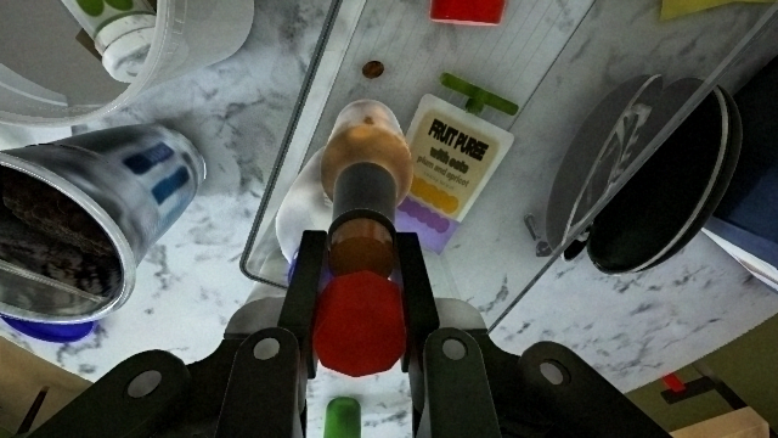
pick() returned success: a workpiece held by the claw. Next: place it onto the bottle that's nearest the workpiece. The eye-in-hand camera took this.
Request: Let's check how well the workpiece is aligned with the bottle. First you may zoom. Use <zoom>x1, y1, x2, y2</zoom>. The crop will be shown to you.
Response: <zoom>280, 190, 490, 400</zoom>
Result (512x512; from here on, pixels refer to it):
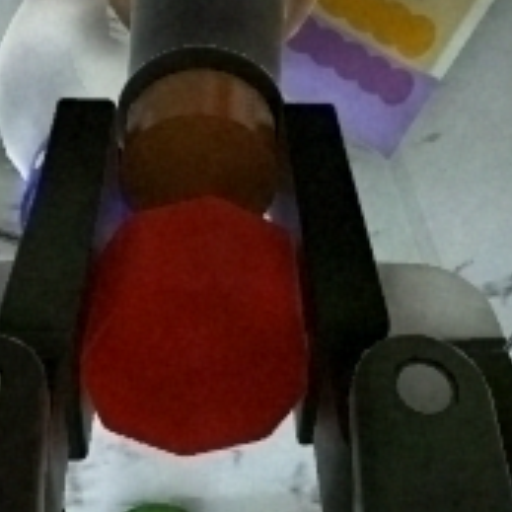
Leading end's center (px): (199, 283)
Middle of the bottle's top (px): (199, 180)
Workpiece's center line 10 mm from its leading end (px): (199, 349)
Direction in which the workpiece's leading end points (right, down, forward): [-0.07, -0.43, 0.90]
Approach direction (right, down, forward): [-0.06, -0.49, 0.87]
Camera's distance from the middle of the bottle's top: 9.8 cm
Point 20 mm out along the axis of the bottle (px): (196, 299)
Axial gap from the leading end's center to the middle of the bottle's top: 12.9 mm
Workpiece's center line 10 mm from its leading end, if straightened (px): (198, 354)

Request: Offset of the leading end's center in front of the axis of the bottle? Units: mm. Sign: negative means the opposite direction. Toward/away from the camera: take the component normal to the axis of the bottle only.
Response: -4.8

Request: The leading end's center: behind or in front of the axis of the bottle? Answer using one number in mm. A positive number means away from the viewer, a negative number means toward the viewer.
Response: 4.8

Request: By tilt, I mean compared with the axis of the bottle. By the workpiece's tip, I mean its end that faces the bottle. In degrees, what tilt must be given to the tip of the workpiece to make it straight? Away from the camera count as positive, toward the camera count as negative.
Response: -4°

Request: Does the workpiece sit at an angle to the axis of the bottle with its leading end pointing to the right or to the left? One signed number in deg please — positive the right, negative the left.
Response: -1
